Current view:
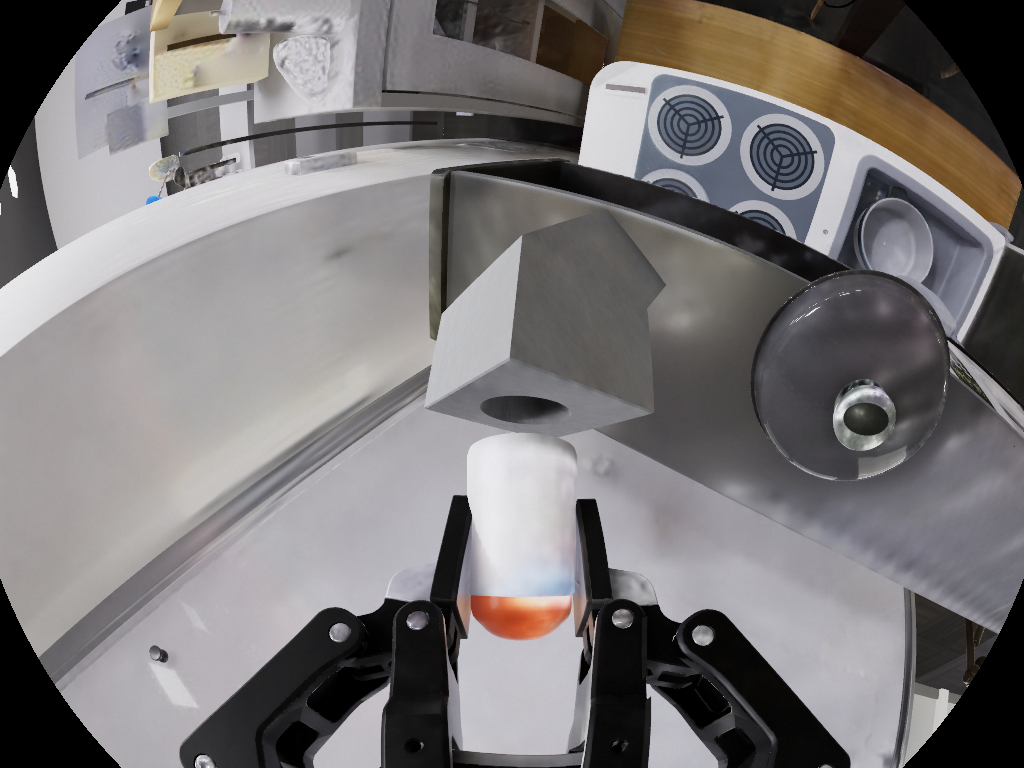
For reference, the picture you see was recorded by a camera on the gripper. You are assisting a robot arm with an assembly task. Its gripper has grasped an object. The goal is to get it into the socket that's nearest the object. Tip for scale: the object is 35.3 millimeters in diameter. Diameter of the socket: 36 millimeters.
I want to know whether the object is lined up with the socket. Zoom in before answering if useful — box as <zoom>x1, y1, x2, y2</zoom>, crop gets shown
<zoom>310, 260, 730, 680</zoom>
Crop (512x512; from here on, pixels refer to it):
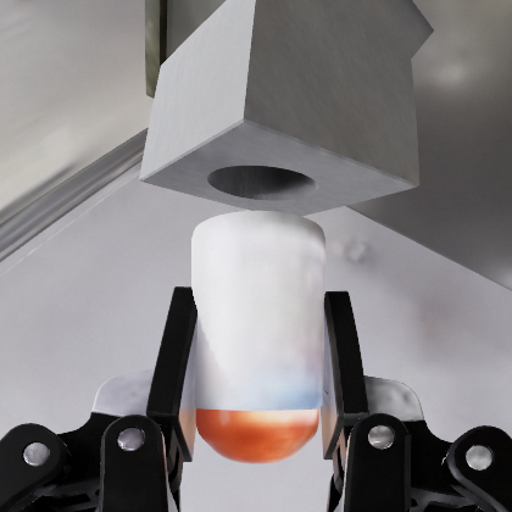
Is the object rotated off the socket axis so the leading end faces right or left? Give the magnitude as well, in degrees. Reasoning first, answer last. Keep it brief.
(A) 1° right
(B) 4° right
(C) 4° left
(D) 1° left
Leading end at (258, 236)
50 mm back along its center line: (257, 428)
If it were straight, that would be at (241, 423)
The difference has a component of 15.7 px right
At about 4.11 px/mm, that's 15.7 / 4.11 = 3.8 mm
Its tail end leans asin(3.8 / 50) = 4° that way, so its leading end points left
=> C
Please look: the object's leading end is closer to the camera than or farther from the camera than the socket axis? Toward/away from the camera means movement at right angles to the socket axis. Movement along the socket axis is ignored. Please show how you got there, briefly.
Leading end at (258, 236), socket at (262, 185)
Gap along the axis ≈ 21.2 mm
Pushed straight in, it lands at (264, 161)
Its miss has a component of 23.3 px closer to the camera
Scale that way ≈ 1.08 px/mm
Offset = 23.3 / 1.08 = 21.6 mm
=> closer
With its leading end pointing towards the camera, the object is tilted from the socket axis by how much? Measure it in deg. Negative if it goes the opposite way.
-10
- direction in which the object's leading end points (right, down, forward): [0.01, -0.85, 0.53]
